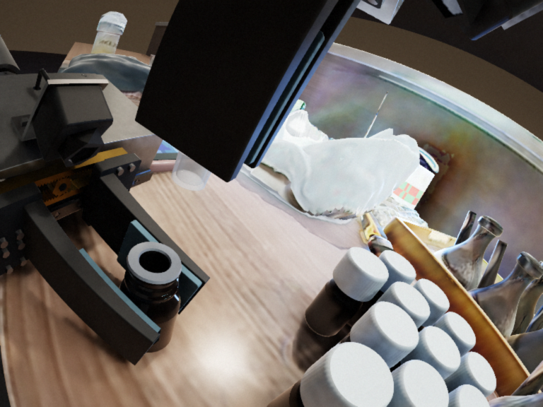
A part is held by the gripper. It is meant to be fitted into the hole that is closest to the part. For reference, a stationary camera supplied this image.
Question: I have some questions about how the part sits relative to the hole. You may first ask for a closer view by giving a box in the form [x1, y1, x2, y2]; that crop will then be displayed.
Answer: [90, 140, 260, 310]
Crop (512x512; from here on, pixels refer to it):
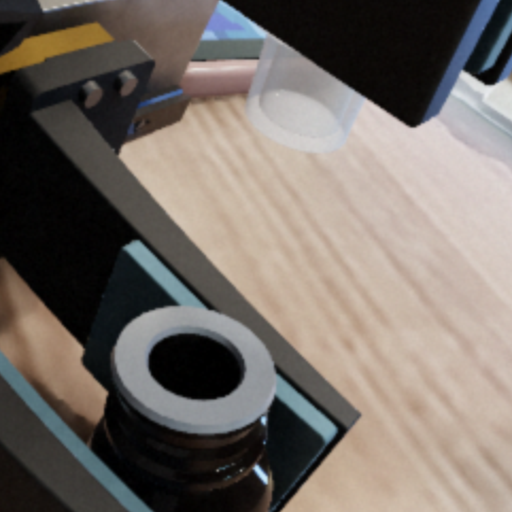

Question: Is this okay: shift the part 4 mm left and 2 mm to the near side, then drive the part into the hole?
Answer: Not yet. Swing the part's top 4 degrees left, pivoting on its bottom. Then make that move, and guide it straight in.

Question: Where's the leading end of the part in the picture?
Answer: (295, 122)

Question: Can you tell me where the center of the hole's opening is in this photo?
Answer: (195, 361)

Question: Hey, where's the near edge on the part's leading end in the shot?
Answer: (289, 149)

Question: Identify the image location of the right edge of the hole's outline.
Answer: (242, 373)

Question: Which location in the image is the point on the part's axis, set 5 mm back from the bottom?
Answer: (313, 76)

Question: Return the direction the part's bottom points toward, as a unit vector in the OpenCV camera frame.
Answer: [-0.46, 0.79, 0.41]

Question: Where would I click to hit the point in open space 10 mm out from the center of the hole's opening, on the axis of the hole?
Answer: (208, 294)

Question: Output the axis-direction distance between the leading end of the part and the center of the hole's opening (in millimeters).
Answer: 31 mm

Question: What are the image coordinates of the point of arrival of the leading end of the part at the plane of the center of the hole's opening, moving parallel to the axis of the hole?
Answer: (234, 358)
